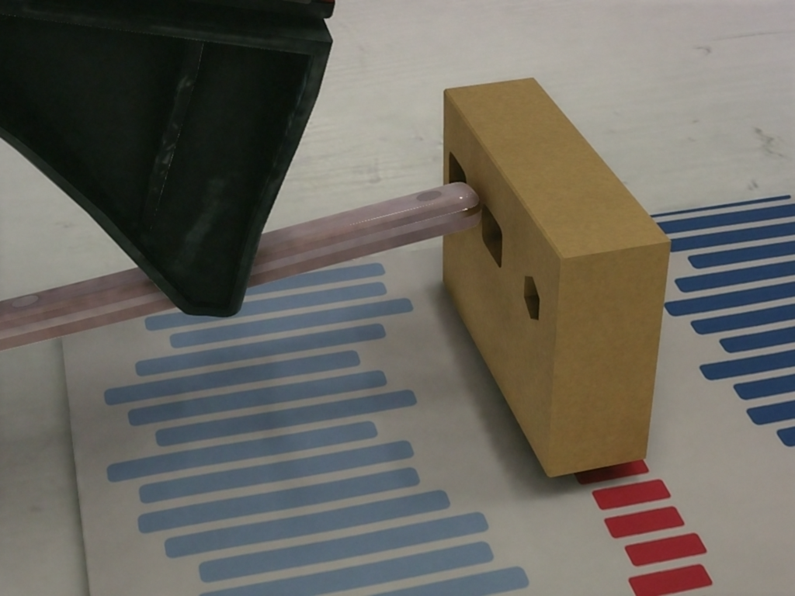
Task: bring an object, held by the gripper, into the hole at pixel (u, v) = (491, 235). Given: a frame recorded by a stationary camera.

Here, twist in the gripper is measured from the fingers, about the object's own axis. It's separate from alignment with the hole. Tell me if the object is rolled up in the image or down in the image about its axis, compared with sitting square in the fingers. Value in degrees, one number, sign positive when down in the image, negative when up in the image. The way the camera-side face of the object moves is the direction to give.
-17

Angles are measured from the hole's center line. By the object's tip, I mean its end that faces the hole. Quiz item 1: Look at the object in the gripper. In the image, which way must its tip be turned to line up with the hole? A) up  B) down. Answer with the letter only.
B

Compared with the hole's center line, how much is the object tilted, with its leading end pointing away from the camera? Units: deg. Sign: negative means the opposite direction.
-6

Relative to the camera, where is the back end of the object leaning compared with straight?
Away from the camera

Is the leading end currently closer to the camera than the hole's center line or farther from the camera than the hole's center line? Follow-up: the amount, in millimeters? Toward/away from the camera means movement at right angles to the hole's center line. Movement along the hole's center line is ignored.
Farther, 4.8 mm

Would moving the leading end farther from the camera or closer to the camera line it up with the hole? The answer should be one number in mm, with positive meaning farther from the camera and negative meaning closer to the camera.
-4.8

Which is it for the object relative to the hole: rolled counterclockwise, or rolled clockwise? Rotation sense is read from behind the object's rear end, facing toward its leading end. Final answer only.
Counterclockwise

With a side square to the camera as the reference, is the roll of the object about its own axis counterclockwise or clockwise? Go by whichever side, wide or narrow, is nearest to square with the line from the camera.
Clockwise

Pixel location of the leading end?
(479, 200)

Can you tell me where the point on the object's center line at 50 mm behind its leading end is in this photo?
(265, 257)

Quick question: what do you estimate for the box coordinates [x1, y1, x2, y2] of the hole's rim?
[481, 199, 502, 271]

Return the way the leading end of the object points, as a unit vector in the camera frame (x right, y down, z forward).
[0.96, -0.26, 0.09]

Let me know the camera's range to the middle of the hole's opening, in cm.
30.2 cm

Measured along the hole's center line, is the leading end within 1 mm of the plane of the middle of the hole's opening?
Yes

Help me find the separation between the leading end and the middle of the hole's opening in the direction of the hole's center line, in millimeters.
0.3 mm

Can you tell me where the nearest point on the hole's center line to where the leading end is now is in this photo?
(490, 235)

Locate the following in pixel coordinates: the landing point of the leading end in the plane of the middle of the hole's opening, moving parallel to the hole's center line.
(480, 200)
